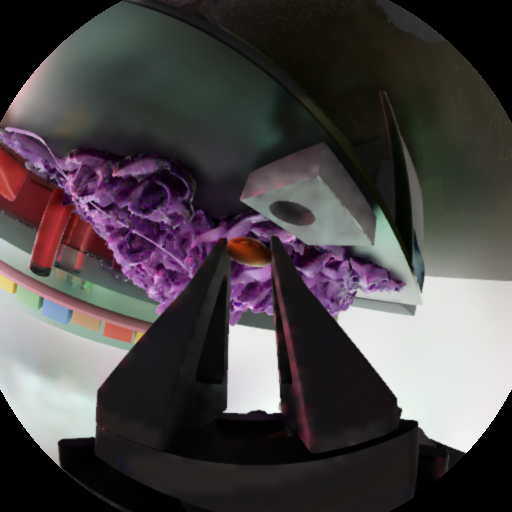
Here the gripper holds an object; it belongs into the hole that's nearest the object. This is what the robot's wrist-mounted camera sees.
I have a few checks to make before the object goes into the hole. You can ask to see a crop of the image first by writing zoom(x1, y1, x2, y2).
zoom(150, 140, 340, 330)
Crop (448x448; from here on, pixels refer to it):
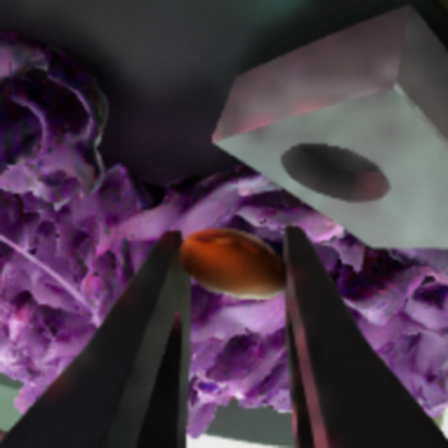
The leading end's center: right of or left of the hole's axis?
left
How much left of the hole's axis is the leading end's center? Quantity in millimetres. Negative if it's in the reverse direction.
+14.0
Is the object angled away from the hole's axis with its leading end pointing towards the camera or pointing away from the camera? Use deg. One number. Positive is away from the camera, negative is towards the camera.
+1
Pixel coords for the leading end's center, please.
[243, 233]
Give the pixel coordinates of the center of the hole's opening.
[335, 175]
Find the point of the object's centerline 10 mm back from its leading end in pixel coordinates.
[228, 283]
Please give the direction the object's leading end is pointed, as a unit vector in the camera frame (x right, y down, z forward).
[0.26, -0.94, 0.22]
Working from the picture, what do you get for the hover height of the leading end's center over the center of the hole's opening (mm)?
16.9 mm
